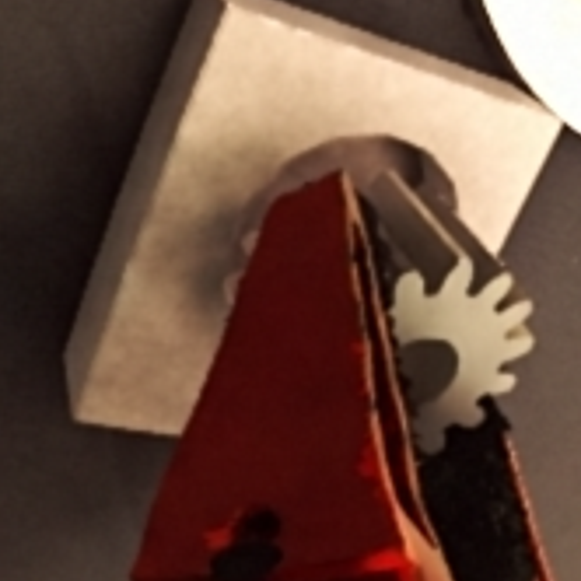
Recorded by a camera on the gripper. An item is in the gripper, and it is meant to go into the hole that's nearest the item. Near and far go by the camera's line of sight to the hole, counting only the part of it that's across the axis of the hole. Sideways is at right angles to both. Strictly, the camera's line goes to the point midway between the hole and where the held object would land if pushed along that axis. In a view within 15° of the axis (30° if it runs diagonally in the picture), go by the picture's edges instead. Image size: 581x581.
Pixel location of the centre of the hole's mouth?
[349, 246]

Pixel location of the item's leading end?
[344, 278]

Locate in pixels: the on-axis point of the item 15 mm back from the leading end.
[381, 334]

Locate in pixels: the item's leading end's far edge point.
[391, 345]

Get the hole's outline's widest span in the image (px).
245

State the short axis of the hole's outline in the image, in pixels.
194

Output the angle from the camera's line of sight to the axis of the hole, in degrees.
38.5

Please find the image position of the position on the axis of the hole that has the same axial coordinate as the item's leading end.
[364, 268]

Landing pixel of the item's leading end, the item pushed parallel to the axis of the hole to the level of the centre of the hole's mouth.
[330, 256]

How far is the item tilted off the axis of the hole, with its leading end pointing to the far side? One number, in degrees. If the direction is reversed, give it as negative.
-4.0
